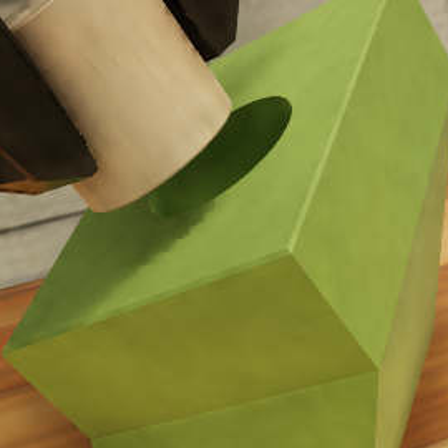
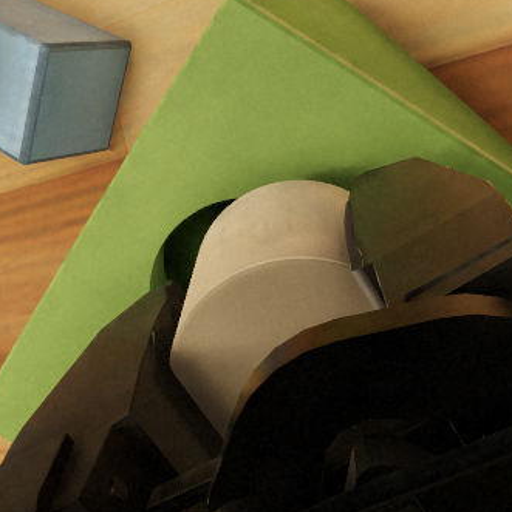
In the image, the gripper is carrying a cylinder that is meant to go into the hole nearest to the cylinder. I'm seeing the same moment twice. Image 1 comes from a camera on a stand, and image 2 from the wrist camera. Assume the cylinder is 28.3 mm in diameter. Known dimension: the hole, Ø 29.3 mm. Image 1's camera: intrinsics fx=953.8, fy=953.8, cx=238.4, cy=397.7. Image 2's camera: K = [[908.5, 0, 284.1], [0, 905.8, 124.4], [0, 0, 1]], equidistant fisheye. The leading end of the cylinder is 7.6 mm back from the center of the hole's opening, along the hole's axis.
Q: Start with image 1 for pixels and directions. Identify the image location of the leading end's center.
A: [160, 155]

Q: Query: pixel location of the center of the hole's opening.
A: [218, 155]

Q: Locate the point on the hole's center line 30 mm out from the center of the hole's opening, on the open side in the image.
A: [104, 3]

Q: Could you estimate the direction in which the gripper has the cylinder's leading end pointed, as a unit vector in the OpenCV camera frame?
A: [0.56, 0.68, 0.47]

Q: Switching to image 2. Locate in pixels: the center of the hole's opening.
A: [249, 294]

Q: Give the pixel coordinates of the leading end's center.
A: [299, 278]

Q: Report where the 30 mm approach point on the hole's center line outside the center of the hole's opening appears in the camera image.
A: [242, 379]

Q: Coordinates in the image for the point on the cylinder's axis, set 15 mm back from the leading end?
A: [300, 324]

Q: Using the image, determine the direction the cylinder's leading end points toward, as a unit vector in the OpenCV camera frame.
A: [0.01, -0.22, 0.98]

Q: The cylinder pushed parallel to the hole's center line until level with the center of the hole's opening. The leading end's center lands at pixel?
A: [298, 261]

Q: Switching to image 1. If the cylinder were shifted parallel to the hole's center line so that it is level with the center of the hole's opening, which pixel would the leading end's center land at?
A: [189, 191]

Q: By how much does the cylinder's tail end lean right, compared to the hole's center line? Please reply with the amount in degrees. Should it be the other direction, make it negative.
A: 1.6

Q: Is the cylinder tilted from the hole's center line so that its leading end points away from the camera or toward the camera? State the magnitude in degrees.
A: toward, 3.8°

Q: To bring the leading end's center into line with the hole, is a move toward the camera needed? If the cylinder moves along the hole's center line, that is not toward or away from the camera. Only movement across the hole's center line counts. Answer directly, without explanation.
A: no

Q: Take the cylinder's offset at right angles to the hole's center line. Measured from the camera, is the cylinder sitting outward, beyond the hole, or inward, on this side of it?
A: Inward
